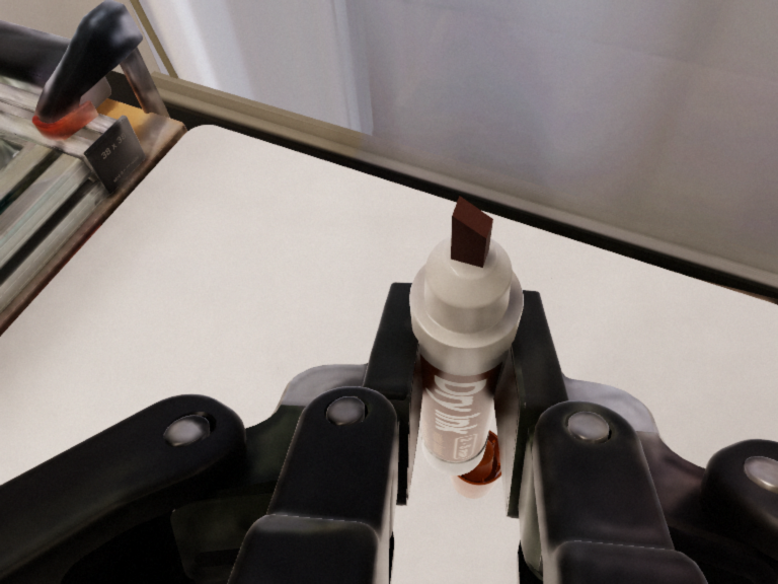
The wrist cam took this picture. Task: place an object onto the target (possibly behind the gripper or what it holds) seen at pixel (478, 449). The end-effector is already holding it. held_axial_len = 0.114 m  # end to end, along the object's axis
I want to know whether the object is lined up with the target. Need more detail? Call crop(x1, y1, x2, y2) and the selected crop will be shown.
crop(420, 380, 550, 510)
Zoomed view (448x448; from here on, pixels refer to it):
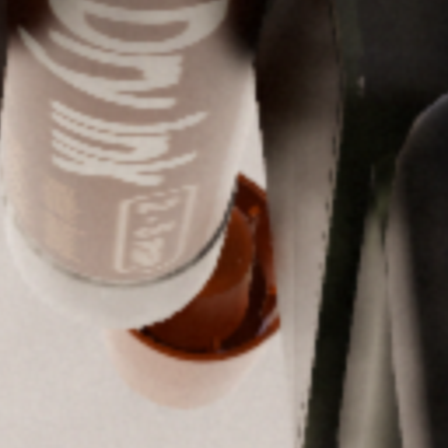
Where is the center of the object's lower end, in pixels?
(113, 219)
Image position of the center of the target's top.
(201, 238)
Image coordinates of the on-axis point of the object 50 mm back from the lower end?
(131, 24)
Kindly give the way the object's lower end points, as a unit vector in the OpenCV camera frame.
[0.07, 0.46, 0.88]
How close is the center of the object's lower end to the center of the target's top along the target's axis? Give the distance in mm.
8 mm
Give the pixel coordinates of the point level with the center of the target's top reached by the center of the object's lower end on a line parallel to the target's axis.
(110, 249)
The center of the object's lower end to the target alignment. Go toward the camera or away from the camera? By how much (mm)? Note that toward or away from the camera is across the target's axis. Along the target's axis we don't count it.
away, 3 mm
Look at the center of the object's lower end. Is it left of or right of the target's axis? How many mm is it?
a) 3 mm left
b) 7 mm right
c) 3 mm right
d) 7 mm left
d
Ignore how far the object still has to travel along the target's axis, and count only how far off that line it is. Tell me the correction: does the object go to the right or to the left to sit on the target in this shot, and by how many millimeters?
To the right, 7 millimeters
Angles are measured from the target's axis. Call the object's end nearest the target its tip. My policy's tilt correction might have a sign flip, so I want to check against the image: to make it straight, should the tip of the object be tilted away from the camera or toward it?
The tip should be tilted toward the camera.
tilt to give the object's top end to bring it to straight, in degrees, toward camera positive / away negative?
-5°
